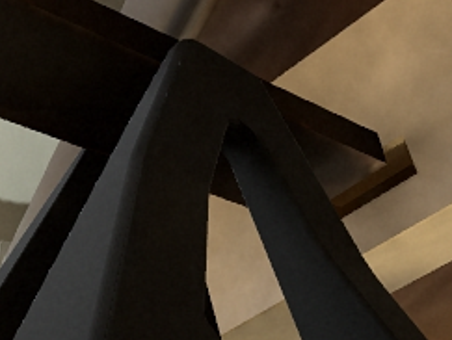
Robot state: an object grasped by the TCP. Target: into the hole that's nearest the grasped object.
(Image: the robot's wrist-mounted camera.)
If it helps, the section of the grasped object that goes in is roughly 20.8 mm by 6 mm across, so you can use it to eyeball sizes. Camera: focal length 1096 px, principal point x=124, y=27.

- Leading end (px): x=335, y=179
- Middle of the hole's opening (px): x=357, y=185
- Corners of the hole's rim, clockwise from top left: x=303, y=197, x=402, y=134, x=417, y=173, x=315, y=234
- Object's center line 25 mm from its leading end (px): x=224, y=133
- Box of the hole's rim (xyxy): [303, 134, 417, 234]
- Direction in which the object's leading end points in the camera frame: [0.78, 0.35, 0.52]
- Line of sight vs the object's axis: 46°
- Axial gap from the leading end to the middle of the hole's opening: 3 mm
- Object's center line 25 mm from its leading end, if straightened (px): x=230, y=150
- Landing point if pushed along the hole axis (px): x=348, y=183
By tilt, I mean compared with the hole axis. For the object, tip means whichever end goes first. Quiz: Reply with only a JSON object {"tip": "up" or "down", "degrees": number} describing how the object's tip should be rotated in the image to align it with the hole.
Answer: {"tip": "up", "degrees": 5}
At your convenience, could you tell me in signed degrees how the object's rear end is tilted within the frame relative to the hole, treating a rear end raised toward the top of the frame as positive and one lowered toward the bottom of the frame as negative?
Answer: +5°
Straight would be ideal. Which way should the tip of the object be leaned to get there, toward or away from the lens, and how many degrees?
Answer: Away from the lens, 6°
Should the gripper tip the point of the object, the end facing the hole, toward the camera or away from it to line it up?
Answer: Away from it
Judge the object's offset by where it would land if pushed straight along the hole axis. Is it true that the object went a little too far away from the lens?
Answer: Yes
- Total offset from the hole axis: 2 mm
